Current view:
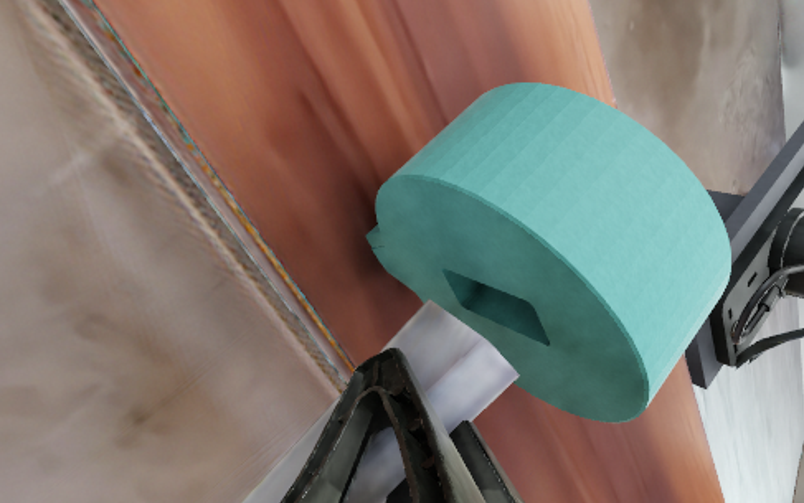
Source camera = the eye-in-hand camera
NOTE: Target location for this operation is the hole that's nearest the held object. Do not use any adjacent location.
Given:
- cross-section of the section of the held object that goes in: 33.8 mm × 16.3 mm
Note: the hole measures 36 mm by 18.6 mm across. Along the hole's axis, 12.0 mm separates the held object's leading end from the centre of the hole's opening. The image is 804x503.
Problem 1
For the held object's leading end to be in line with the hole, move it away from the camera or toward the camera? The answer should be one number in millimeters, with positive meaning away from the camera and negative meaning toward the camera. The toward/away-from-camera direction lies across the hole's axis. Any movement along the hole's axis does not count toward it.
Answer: 3

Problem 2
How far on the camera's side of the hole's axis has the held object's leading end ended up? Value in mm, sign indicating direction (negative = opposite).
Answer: 3

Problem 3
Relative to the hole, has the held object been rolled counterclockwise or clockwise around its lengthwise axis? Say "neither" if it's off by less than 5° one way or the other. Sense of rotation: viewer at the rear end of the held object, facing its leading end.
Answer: counterclockwise

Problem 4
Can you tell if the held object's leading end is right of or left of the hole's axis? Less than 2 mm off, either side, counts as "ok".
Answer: ok

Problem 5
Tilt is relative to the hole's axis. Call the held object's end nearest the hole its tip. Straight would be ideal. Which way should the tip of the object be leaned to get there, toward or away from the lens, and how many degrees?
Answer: Away from the lens, 13°

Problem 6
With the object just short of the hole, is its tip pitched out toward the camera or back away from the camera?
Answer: Out toward the camera

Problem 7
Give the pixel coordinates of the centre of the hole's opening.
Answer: (493, 305)

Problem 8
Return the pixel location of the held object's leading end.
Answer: (471, 334)

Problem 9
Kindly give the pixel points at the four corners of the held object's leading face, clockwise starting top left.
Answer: (426, 297), (488, 340), (522, 378), (457, 329)

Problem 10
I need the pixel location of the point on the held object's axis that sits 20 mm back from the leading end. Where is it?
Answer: (422, 389)

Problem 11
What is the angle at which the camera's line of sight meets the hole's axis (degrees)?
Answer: 68°

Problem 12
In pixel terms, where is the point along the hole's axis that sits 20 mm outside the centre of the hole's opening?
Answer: (448, 355)

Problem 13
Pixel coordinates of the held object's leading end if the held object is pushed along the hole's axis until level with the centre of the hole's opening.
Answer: (497, 304)
